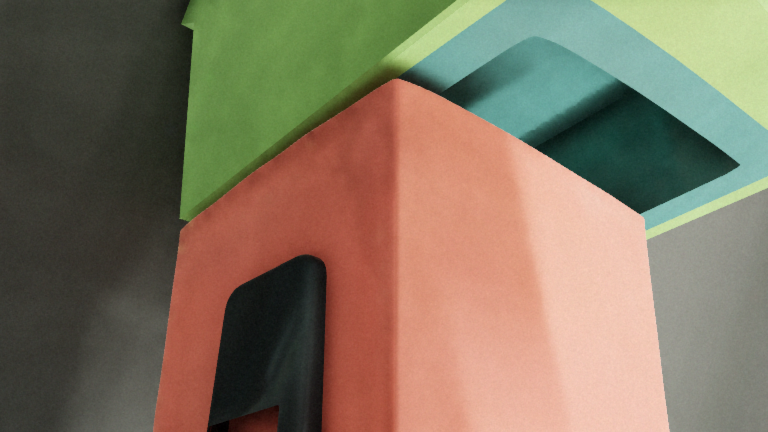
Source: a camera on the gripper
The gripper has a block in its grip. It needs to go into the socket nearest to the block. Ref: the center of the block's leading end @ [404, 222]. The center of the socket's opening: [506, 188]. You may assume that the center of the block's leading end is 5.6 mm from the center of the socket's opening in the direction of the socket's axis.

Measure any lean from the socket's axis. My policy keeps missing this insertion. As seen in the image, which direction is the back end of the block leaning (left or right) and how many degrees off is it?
Left, 4.4 degrees
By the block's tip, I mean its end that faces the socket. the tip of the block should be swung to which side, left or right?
left
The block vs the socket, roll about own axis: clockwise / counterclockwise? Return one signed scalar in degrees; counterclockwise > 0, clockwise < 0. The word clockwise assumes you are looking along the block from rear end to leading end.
0.4
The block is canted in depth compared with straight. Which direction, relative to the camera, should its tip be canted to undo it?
Toward the camera
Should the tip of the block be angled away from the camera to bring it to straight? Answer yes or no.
no
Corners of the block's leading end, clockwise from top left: [173, 228], [407, 58], [645, 215], [403, 315]
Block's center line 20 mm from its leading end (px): [405, 320]
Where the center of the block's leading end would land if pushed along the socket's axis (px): [402, 197]
